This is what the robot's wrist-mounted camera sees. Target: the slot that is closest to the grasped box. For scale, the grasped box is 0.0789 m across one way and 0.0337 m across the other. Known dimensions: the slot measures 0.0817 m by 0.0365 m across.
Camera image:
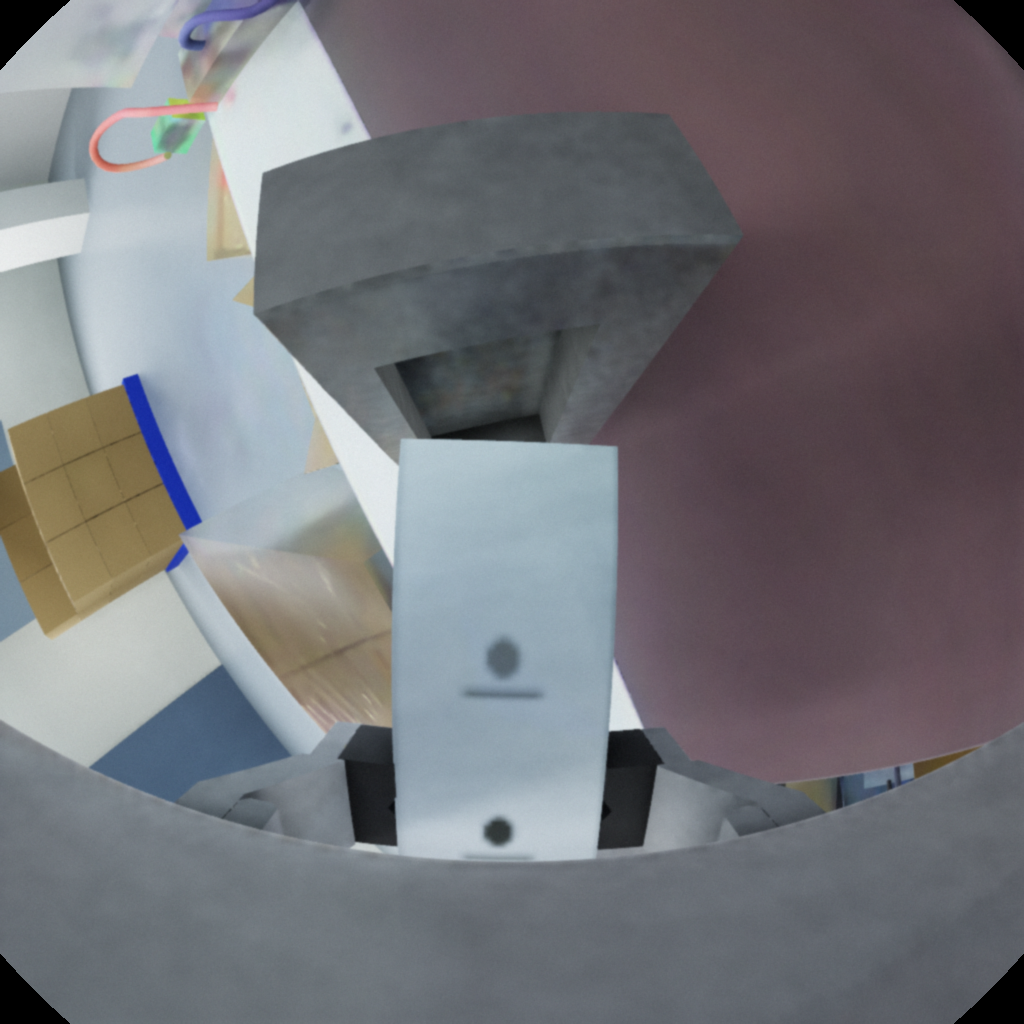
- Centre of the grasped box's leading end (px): (505,484)
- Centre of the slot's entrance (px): (491,420)
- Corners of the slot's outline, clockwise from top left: (373,368), (600,323), (547,447), (437,471)
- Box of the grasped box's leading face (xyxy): [400, 438, 617, 506]
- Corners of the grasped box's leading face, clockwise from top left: (400,438), (617,446), (556,506), (451,502)
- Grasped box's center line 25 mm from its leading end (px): (502,590)
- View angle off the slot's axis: 73°
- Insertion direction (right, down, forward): [-0.22, -0.97, 0.10]
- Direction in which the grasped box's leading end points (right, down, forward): [0.03, -0.99, 0.11]
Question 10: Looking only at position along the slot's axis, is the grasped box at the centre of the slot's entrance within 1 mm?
No
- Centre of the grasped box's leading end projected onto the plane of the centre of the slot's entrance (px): (491,423)
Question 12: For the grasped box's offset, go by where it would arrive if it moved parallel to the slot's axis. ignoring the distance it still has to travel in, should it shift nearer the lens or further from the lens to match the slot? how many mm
nearer the lens, 2.1 mm
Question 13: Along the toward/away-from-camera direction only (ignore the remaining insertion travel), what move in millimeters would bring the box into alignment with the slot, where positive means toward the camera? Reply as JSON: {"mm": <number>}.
{"mm": 2.1}
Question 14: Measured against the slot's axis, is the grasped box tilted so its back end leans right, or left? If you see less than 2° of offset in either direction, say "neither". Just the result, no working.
Left
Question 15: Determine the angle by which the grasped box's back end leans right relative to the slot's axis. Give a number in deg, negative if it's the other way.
-14
